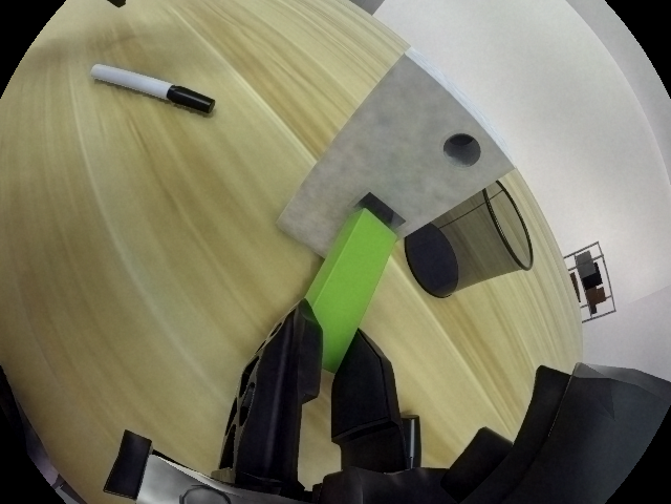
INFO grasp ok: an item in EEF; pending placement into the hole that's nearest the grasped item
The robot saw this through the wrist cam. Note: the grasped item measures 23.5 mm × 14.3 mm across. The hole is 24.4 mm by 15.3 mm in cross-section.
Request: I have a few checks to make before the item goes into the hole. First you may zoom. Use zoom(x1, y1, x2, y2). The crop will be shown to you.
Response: zoom(290, 180, 500, 390)
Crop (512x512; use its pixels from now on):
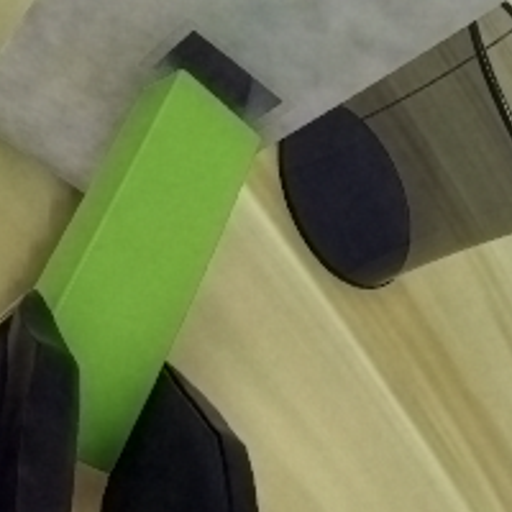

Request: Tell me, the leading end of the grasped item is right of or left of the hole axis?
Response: Left

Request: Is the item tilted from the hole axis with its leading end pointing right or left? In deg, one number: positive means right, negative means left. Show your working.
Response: Leading end at (203, 111)
50 mm back along its center line: (97, 326)
If it were straight, that would be at (125, 323)
The difference has a component of 25.9 px left
At about 5.8 px/mm, that's 25.9 / 5.8 = 4.5 mm
Its back end leans asin(4.5 / 50) = 5° that way, so its leading end points right
Answer: 5

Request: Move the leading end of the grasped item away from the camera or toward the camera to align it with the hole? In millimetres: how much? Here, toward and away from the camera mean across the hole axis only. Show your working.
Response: Leading end at (203, 111), hole at (217, 84)
Gap along the axis ≈ 4.5 mm
Pushed straight in, it lands at (208, 97)
Its miss has a component of 15.5 px away from the camera
Scale that way ≈ 3.31 px/mm
Offset = 15.5 / 3.31 = 4.7 mm
Answer: 4.7 mm toward

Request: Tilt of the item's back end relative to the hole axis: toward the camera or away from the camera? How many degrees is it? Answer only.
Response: 9° away

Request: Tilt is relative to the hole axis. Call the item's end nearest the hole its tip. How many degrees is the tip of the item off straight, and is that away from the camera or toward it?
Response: 9°, toward the camera

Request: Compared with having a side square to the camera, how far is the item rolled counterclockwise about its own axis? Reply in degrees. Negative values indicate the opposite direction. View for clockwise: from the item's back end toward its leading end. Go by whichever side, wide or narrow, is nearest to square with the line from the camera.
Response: -27

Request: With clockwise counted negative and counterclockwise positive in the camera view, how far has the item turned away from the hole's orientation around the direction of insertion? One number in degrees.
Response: -6°

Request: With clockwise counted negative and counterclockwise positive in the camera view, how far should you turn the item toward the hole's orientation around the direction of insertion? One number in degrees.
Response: +6°
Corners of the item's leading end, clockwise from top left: (143, 86), (183, 66), (263, 138), (219, 151)
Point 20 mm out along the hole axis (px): (192, 154)
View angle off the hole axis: 45°
